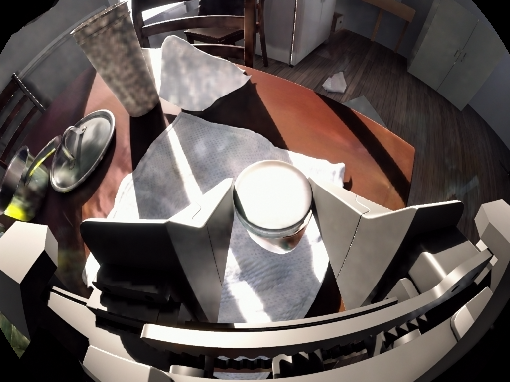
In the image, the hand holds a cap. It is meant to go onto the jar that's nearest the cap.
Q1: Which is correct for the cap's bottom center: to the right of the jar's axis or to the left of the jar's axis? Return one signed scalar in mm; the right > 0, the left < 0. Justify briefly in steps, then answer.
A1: Bottom at (271, 202), jar at (284, 205)
Gap along the axis ≈ 8.3 mm
Pushed straight on, it lands at (271, 207)
Its miss has a component of 12.1 px to the left
Scale that way ≈ 1.65 px/mm
Offset = 12.1 / 1.65 = 7.3 mm
So: -7.3
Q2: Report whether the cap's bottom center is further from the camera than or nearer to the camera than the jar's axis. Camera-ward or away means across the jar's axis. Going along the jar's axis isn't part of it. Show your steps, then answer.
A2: Bottom at (271, 202), jar at (284, 205)
Gap along the axis ≈ 8.3 mm
Pushed straight on, it lands at (271, 207)
Its miss has a component of 5.3 px nearer to the camera
Scale that way ≈ 1.56 px/mm
Offset = 5.3 / 1.56 = 3.4 mm
So: Nearer
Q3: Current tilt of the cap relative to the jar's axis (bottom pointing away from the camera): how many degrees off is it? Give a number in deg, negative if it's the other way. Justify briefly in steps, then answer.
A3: If it were straight, the cap would be seen about 20° from end-on
It's seen about 25° from end-on
Its back end leans 25 - 20 = 5° further from the camera, so its bottom points nearer to the camera
So: -5
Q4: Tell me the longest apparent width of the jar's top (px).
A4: 58
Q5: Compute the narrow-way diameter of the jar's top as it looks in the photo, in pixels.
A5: 55
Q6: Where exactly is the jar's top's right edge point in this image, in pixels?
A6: (312, 212)
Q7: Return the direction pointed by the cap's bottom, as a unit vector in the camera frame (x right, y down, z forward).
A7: [-0.01, 0.47, 0.88]
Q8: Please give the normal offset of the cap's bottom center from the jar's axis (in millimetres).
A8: 8.1
